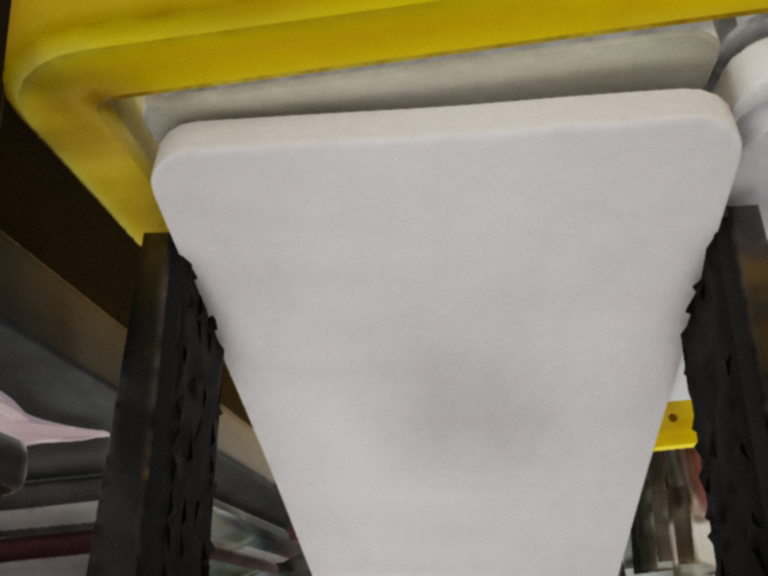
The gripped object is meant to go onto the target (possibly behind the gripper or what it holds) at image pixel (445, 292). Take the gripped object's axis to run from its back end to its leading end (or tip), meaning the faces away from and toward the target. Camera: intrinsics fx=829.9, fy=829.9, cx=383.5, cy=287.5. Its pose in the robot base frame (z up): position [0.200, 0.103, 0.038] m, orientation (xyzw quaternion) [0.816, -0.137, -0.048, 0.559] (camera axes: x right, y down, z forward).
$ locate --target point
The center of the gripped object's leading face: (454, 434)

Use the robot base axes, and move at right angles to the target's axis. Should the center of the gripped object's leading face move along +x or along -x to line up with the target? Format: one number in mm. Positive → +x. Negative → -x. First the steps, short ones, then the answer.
Move right ≈ 1.3 mm, along [0.98, -0.18, 0.00]
Move to the far side ≈ -3.1 mm, along [-0.18, -0.98, 0.00]
x: 1.3 × 0.98 + -3.1 × -0.18 = 1.8 mm
So: 1.8
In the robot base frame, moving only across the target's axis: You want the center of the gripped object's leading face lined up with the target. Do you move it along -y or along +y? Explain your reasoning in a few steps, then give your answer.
Move right ≈ 1.3 mm, along [0.98, -0.18, 0.00]
Move to the far side ≈ -3.1 mm, along [-0.18, -0.98, 0.00]
y: 1.3 × -0.18 + -3.1 × -0.98 = 2.8 mm
So: +y
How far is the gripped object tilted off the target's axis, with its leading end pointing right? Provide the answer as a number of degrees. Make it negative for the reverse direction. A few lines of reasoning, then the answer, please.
Leading end at (454, 434)
10 mm back along its center line: (456, 481)
If it were straight, that would be at (460, 486)
The difference has a component of 3.2 px left
At about 5.29 px/mm, that's 3.2 / 5.29 = 0.6 mm
Its back end leans asin(0.6 / 10) = 3° that way, so its leading end points right
So: 3
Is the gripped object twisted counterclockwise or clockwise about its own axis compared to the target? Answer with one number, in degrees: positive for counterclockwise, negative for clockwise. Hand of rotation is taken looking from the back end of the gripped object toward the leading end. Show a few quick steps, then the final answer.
Across its leading end, its midline runs from (268, 440) to (648, 428)
Matched to the target, that would run from (269, 441) to (648, 427)
So it's rolled about 1° clockwise
So: -1
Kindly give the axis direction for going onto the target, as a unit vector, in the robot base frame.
[0.00, 0.00, -1.00]
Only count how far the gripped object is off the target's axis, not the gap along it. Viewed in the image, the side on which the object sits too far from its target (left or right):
Left
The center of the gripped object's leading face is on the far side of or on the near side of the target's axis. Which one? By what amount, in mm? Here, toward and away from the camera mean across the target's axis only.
Far side, 3.1 mm
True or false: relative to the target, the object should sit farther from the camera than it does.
False
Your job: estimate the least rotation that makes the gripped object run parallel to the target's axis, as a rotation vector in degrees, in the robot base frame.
[20, 0, 0]
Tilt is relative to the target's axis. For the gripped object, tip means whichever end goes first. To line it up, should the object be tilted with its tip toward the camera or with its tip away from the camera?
Tilt it 19° with its tip toward the camera.
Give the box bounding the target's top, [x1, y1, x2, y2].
[123, 24, 737, 398]
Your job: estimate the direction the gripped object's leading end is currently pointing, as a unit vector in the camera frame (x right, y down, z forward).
[0.02, -0.76, 0.65]
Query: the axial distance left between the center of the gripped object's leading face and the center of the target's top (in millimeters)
28.7 mm
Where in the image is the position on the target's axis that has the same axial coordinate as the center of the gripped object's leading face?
(460, 430)
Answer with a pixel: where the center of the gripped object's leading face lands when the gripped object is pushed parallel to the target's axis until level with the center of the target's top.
(439, 298)
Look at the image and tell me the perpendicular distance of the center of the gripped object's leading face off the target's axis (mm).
3.3 mm
